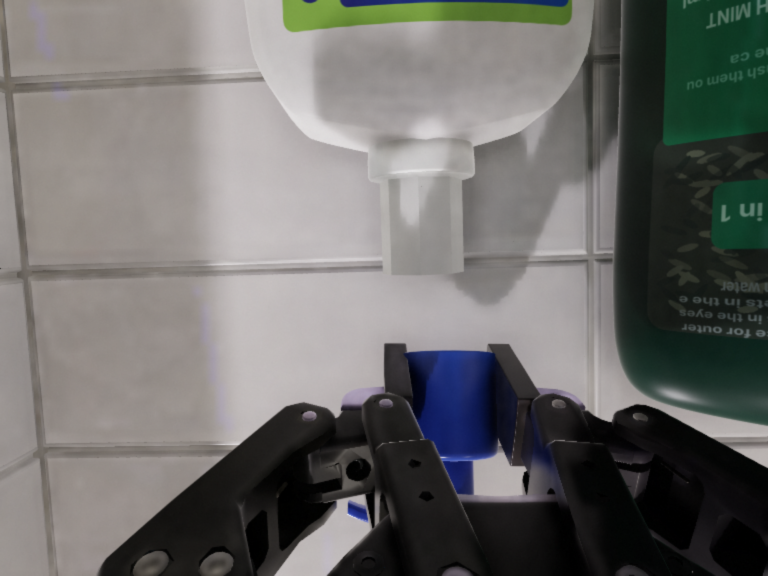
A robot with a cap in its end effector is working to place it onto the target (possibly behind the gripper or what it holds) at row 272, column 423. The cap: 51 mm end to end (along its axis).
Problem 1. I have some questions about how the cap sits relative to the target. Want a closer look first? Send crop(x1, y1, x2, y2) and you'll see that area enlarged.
crop(330, 220, 620, 510)
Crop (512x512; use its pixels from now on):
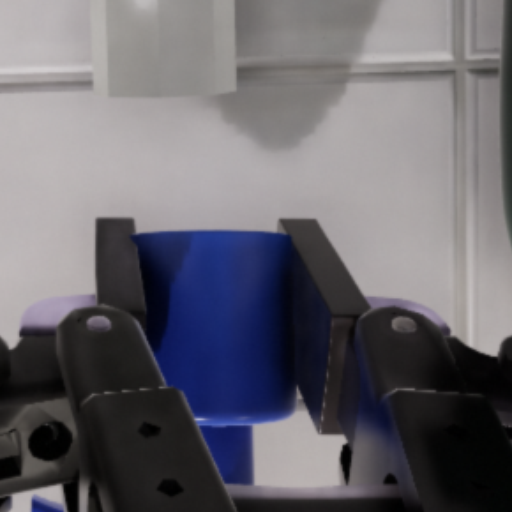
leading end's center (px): [208, 236]
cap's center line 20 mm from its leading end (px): [210, 349]
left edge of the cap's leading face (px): [123, 236]
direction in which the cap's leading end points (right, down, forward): [0.00, -0.98, 0.19]
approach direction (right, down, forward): [-0.03, -1.00, -0.09]
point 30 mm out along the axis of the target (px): [168, 259]
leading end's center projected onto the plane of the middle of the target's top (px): [204, 91]
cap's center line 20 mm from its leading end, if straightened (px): [210, 343]
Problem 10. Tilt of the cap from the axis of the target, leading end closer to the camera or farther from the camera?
farther
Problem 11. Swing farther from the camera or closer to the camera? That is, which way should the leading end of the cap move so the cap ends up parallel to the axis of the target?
closer
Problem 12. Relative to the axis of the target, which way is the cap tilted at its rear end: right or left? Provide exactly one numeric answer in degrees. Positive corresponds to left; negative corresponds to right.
0
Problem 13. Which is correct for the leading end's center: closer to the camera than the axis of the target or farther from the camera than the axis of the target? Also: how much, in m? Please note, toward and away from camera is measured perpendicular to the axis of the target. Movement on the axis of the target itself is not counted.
Can't tell exactly from this view: somewhere between 0.0010 m closer and 0.0190 m farther. I'd look again from closer, or from another side.
